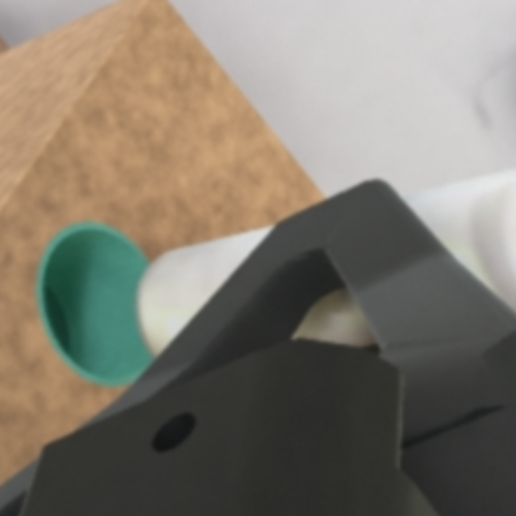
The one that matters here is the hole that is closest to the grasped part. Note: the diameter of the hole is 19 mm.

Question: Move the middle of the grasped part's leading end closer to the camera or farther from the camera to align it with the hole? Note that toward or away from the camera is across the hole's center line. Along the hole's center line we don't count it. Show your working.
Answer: Leading end at x=169, y=316, hole at x=103, y=303
Gap along the axis ≈ 3.1 mm
Pushed straight in, it lands at x=152, y=321
Its miss has a component of 41.2 px farther from the camera
Scale that way ≈ 5.7 px/mm
Offset = 41.2 / 5.7 = 7.2 mm
=> closer
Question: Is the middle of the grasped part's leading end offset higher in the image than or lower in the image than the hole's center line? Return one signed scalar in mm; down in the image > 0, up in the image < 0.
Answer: 4.1
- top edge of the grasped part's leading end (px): x=155, y=260
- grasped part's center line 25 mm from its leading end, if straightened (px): x=321, y=269
